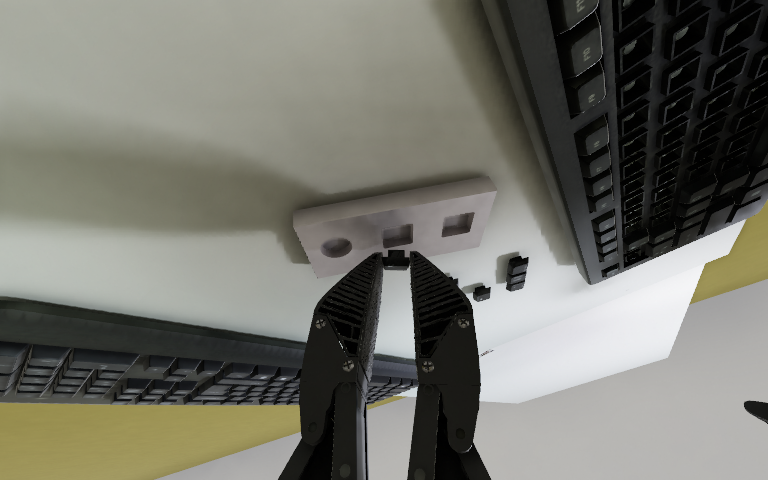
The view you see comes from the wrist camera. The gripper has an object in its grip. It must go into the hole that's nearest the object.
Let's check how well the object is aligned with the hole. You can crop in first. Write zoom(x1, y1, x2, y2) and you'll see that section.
zoom(330, 190, 430, 290)
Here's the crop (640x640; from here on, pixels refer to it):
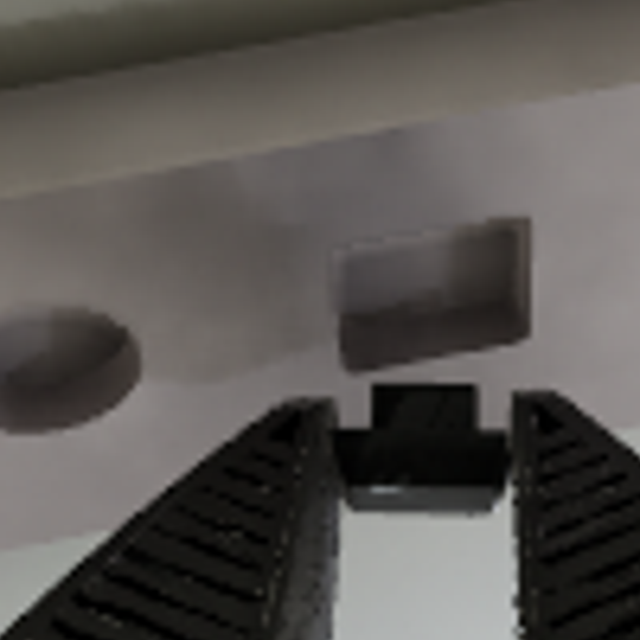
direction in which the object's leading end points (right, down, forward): [0.02, -0.95, 0.30]
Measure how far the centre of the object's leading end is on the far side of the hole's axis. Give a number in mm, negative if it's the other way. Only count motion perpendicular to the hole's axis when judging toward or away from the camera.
2
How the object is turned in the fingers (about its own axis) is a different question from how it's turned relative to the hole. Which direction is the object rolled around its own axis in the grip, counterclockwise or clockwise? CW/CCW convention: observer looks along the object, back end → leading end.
clockwise
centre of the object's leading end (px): (424, 396)
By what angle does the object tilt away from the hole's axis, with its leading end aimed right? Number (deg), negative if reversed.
16
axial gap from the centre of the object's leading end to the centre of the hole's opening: 10 mm
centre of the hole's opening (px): (434, 297)
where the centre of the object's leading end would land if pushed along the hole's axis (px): (402, 316)
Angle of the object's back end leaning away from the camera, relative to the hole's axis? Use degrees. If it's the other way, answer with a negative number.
20
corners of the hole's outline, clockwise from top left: (328, 250), (533, 212), (530, 341), (342, 377)
